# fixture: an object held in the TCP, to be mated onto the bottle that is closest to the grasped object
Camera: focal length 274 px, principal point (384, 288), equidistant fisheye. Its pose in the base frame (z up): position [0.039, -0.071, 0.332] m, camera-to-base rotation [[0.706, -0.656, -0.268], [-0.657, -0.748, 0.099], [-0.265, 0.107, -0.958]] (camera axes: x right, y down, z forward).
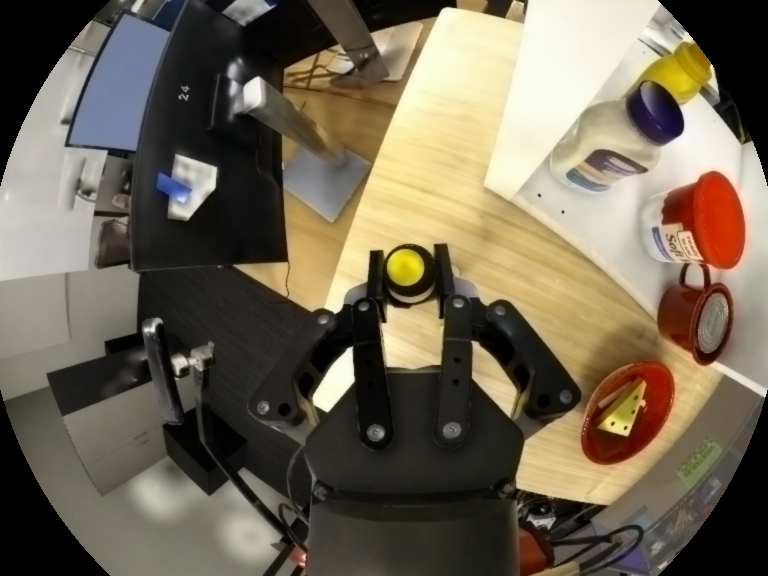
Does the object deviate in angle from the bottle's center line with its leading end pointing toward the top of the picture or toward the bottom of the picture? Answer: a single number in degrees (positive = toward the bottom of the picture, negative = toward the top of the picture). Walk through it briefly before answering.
Leading end at (410, 276)
20 mm back along its center line: (409, 271)
If it were straight, that would be at (404, 279)
The difference has a component of 7.6 px toward the top of the picture
At about 1.85 px/mm, that's 7.6 / 1.85 = 4.1 mm
Its tail end leans asin(4.1 / 20) = 12° that way, so its leading end points toward the bottom of the picture
Answer: +12
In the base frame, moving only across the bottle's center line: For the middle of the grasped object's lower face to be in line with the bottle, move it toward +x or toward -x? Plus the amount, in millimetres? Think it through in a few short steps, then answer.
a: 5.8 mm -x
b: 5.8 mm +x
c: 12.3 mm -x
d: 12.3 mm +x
Move to the right ≈ -7.6 mm, along [0.73, -0.68, 0.00]
Move toward the bottom of the picture ≈ 10.0 mm, along [-0.68, -0.73, 0.00]
x: -7.6 × 0.73 + 10.0 × -0.68 = -12.3 mm
Answer: c
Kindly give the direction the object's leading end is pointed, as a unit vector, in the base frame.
[-0.25, -0.05, -0.97]
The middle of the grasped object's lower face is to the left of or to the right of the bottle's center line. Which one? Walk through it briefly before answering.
Leading end at (410, 276), bottle at (402, 290)
Gap along the axis ≈ 12.2 mm
Pushed straight on, it lands at (413, 275)
Its miss has a component of 11.3 px to the right
Scale that way ≈ 1.49 px/mm
Offset = 11.3 / 1.49 = 7.6 mm
Answer: Right
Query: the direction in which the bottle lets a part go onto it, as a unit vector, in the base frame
[0.00, 0.00, -1.00]
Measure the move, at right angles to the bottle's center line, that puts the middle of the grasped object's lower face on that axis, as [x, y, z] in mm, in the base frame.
[-12.4, -2.2, 0.0]
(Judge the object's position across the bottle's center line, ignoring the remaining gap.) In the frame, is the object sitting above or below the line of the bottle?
Above
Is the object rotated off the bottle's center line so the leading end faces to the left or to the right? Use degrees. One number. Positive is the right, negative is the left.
-8
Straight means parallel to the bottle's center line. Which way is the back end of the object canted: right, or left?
It's canted right.
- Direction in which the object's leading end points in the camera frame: [0.11, 0.10, 0.99]
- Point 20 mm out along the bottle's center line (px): (395, 294)
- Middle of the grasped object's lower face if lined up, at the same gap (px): (398, 292)
